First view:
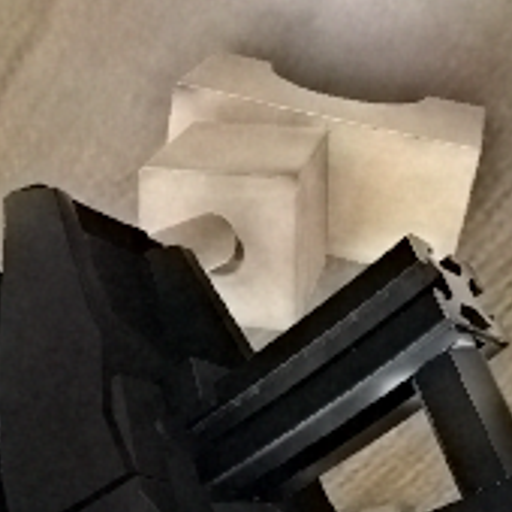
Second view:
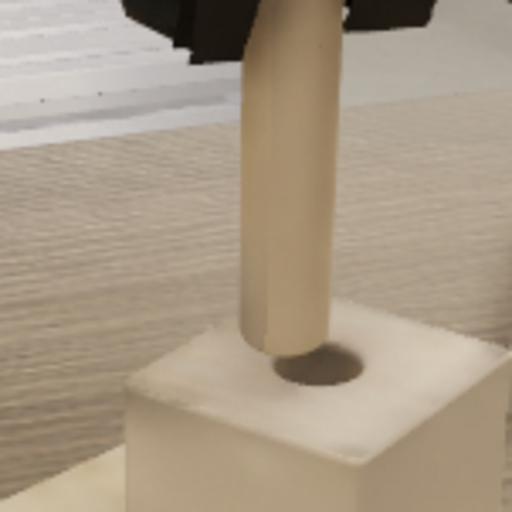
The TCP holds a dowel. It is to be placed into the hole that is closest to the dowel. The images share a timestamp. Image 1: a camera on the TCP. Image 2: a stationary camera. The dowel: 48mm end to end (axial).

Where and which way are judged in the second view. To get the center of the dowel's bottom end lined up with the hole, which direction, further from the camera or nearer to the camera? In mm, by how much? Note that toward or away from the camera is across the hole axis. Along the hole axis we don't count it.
3.6 mm further
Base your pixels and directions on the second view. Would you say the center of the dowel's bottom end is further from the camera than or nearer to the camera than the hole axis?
nearer
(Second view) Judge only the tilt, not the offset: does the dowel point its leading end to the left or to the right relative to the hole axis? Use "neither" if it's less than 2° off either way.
neither
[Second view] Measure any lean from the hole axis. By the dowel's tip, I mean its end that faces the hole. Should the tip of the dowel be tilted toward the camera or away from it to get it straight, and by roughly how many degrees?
Toward the camera, 13.4°
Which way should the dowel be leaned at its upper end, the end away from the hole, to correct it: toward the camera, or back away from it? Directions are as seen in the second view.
Back away from it
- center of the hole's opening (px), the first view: [217, 251]
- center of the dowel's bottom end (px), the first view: [212, 239]
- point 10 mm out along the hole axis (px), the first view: [199, 275]
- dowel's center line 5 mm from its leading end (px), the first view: [199, 244]
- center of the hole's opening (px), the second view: [317, 362]
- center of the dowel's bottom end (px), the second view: [284, 329]
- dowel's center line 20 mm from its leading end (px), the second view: [288, 168]
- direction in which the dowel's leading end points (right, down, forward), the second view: [-0.04, 0.80, 0.59]
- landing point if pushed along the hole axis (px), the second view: [283, 378]
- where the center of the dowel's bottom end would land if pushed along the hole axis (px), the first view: [221, 226]
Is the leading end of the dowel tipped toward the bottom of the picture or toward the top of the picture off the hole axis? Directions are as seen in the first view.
down
